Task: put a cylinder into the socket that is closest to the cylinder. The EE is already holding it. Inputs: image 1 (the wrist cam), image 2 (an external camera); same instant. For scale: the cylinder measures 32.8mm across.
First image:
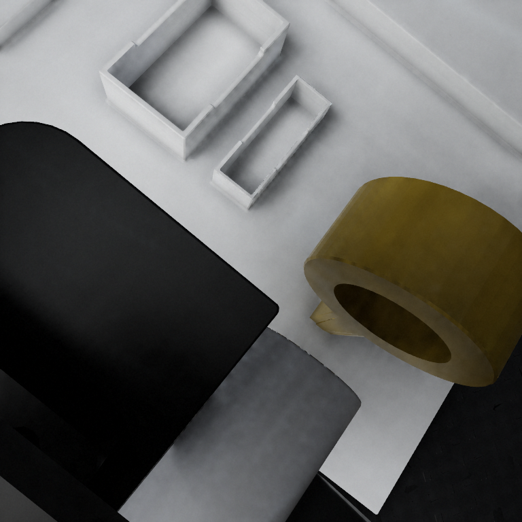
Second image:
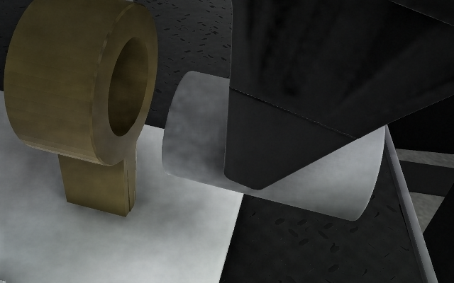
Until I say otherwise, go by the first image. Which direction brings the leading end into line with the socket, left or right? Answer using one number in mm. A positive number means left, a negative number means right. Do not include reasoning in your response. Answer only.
-12

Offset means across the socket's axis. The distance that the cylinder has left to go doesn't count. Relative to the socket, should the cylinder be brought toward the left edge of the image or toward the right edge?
It should be brought toward the right edge.

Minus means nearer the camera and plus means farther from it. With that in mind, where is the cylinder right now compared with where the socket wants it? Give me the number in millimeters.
-2 mm

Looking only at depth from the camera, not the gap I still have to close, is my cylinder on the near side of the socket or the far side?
It's on the near side.

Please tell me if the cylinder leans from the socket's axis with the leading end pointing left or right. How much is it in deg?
1° right
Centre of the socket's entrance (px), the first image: [388, 323]
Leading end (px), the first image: [307, 361]
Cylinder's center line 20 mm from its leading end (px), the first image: [259, 428]
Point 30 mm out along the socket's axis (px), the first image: [324, 421]
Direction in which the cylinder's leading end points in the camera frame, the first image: [0.60, -0.76, 0.24]
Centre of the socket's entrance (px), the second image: [130, 87]
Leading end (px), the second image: [178, 122]
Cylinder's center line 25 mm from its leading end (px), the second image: [256, 140]
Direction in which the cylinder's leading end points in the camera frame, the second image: [-0.97, -0.23, 0.11]
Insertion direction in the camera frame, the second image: [-0.97, -0.22, 0.10]
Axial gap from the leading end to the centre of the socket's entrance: 21 mm
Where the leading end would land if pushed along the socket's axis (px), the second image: [115, 107]
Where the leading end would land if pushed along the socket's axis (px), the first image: [351, 296]

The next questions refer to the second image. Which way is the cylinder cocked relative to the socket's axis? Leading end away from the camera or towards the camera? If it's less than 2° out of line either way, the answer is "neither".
neither

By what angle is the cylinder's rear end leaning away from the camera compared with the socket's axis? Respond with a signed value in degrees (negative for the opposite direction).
-1
